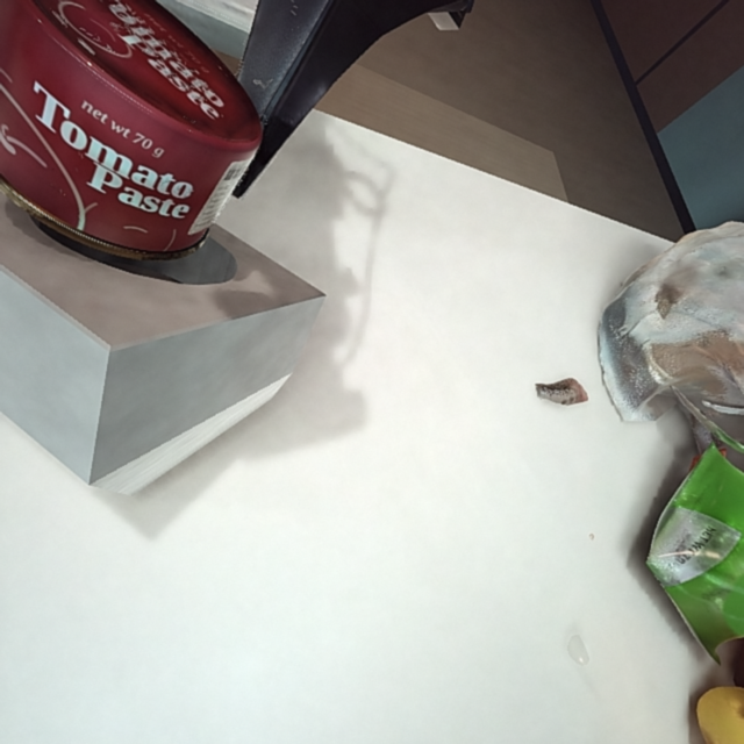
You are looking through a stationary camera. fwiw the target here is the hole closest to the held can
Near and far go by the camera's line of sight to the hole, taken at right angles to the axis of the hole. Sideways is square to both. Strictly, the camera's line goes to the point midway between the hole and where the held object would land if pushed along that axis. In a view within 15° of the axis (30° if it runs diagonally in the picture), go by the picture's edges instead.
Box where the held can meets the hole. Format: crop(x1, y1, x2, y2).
crop(0, 0, 400, 400)
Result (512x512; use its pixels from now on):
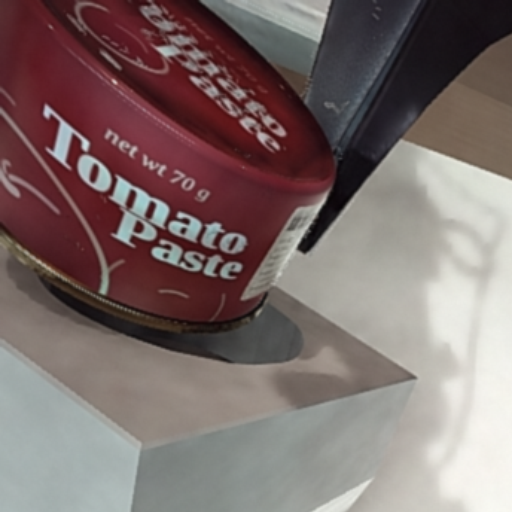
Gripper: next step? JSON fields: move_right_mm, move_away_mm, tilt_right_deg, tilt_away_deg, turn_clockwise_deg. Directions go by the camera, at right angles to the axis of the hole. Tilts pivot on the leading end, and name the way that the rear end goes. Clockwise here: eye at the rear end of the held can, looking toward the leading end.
{"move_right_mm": 11.0, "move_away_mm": 3.5, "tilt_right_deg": -10, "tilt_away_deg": 20, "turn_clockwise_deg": 0}
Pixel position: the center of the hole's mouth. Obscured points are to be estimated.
[187, 304]
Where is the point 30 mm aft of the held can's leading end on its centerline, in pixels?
[188, 108]
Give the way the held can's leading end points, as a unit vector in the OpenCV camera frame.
[-0.68, 0.49, 0.55]
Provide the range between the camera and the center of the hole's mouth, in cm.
14.6 cm
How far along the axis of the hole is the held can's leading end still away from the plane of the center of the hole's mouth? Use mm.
14 mm
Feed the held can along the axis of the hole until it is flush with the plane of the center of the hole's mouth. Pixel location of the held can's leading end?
[132, 294]
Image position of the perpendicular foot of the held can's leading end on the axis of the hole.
[197, 248]
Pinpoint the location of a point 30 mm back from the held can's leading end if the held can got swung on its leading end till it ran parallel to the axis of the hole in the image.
[159, 74]
